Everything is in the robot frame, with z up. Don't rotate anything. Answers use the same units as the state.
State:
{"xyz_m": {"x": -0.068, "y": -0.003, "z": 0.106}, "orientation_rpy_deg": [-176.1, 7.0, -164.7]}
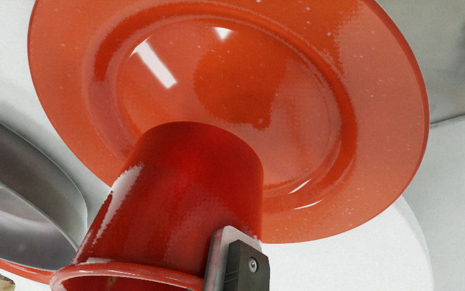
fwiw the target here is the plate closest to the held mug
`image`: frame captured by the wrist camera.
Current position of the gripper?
{"x": -0.068, "y": -0.003, "z": 0.106}
